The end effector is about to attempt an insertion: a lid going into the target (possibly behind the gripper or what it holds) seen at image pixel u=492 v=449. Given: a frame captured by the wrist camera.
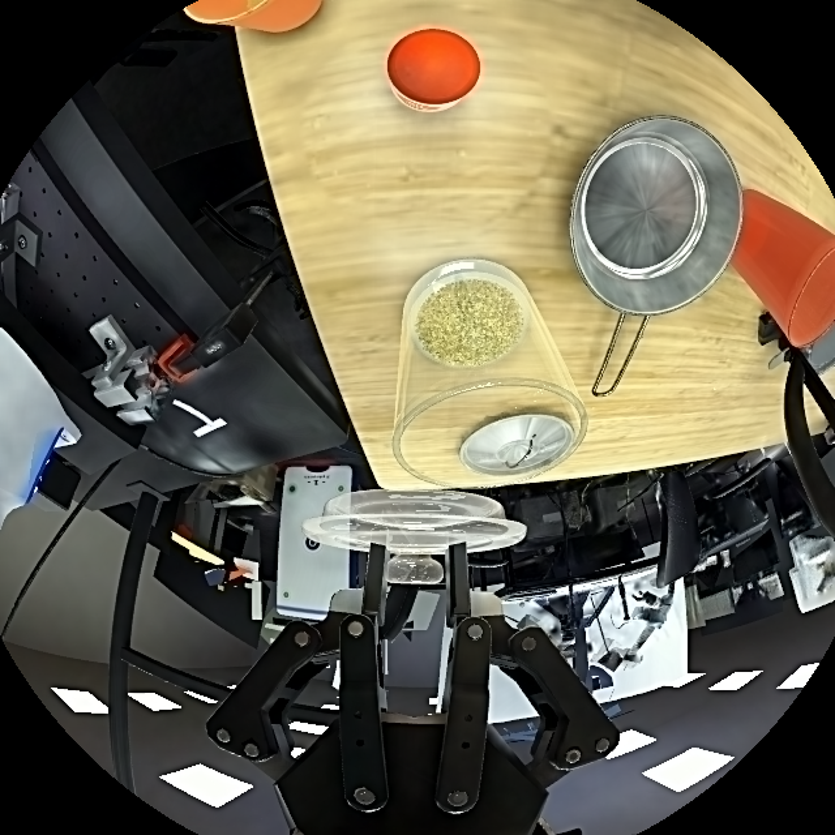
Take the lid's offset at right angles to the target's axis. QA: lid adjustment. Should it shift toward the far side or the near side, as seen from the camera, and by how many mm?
Near side, 9.1 mm

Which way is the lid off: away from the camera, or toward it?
away

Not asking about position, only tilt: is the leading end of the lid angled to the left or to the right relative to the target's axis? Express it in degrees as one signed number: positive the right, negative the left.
2

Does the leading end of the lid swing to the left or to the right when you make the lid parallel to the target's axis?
left

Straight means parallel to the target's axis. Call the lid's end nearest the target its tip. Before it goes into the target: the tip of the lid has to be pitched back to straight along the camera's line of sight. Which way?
Away from the lens

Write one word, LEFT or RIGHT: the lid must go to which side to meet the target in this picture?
RIGHT

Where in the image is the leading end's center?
(414, 511)

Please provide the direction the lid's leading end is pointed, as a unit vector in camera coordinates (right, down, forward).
[0.02, -0.88, 0.48]

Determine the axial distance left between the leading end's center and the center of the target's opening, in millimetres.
22.6 mm

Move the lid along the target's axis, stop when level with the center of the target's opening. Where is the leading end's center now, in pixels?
(414, 465)
